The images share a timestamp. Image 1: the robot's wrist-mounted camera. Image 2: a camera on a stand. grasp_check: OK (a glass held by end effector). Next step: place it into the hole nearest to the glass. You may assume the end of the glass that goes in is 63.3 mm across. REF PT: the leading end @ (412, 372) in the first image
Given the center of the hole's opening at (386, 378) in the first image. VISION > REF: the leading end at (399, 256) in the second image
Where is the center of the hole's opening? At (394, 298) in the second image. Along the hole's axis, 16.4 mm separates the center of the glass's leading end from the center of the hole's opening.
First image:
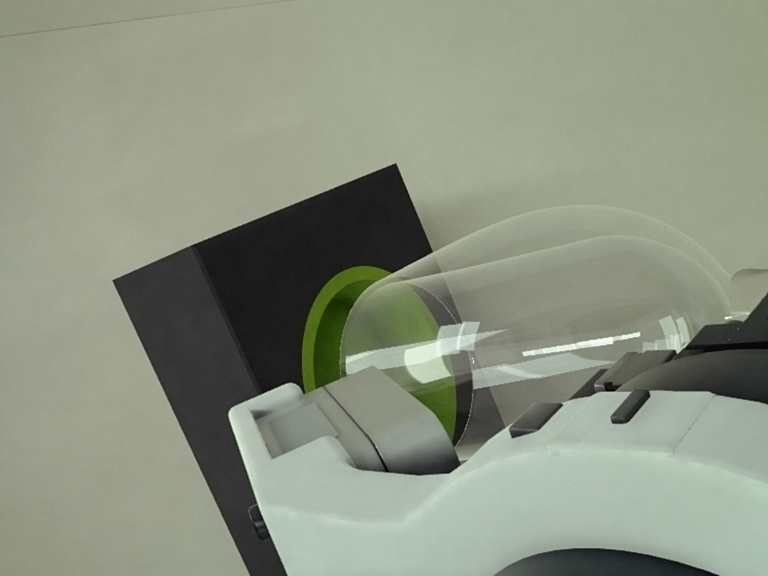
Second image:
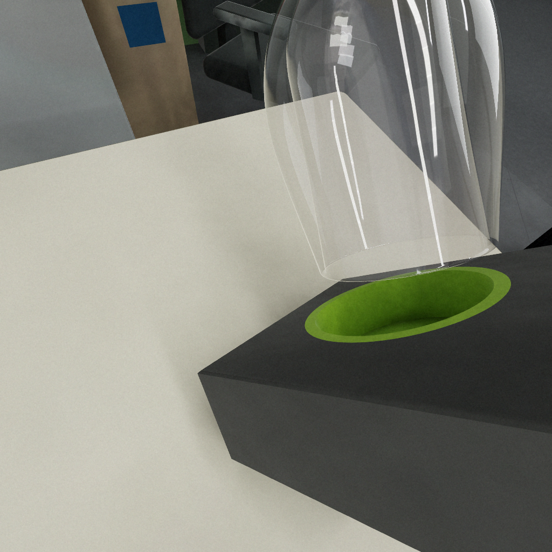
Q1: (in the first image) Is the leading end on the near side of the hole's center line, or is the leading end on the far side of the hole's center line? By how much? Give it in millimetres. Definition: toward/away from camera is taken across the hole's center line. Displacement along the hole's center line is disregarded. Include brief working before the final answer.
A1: The first image: leading end at (412, 372), hole at (386, 378)
The second image: leading end at (399, 256), hole at (394, 298)
Let g be the gap along the axis, d the offset away from the first image's camera, and s the offset downward in the first image
s ≈ -0.1 mm
In the first image it looks 7.5 mm out along the axis: 0.77 g + 0.63 d = 7.5
In the second image it looks 5.8 mm across the axis (right is positive): -0.73 d + 0.69 s = 5.8
Solving: g = 16.3 mm, d = -8.0 mm
Answer: 8.0 mm to the near side
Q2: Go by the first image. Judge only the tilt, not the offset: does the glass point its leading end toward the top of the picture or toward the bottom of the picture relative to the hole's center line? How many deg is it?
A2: 2° up
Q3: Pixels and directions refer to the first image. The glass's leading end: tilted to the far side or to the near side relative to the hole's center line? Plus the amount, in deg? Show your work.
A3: If it were straight, the glass would be seen about 52° from end-on
It's seen about 47° from end-on
Its rear end leans 52 - 47 = 5° to the near side, so its leading end points to the far side
Answer: 5° to the far side
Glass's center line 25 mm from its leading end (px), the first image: (478, 360)
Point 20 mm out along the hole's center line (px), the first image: (437, 367)
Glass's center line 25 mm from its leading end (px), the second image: (386, 186)
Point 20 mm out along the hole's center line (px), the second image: (379, 249)
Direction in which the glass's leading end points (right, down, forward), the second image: [0.26, 0.95, 0.19]
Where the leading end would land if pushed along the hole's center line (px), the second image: (412, 299)
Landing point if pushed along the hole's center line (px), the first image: (370, 382)
